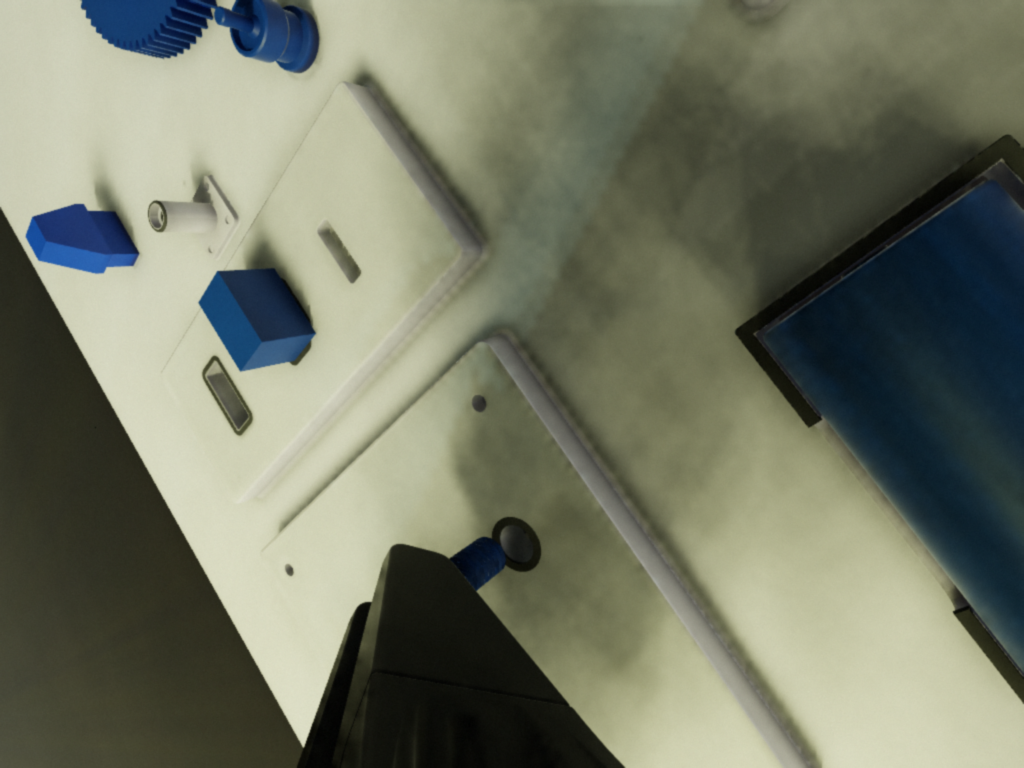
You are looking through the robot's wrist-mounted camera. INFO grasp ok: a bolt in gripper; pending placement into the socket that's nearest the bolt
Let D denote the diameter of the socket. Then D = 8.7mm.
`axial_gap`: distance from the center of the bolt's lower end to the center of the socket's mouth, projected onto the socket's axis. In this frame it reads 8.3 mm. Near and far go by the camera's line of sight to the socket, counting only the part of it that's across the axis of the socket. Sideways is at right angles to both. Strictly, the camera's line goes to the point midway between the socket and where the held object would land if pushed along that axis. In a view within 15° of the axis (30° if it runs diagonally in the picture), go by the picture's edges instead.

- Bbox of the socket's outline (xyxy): [498, 525, 533, 563]
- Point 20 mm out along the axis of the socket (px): [461, 586]
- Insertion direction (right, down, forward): [0.52, -0.19, 0.83]
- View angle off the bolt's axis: 42.0°
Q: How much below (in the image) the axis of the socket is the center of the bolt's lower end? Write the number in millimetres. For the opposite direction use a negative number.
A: -2
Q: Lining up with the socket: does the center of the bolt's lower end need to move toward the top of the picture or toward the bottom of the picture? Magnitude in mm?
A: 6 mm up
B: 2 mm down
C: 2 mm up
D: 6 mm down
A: B
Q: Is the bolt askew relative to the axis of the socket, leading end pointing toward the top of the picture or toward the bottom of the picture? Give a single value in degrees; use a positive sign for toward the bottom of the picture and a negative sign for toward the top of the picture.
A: 0.3
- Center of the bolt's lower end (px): [489, 554]
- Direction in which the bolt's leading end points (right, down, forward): [0.52, -0.18, 0.84]
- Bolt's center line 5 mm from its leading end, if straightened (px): [475, 565]
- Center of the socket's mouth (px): [515, 544]
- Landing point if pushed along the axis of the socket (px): [510, 538]
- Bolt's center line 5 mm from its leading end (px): [475, 564]
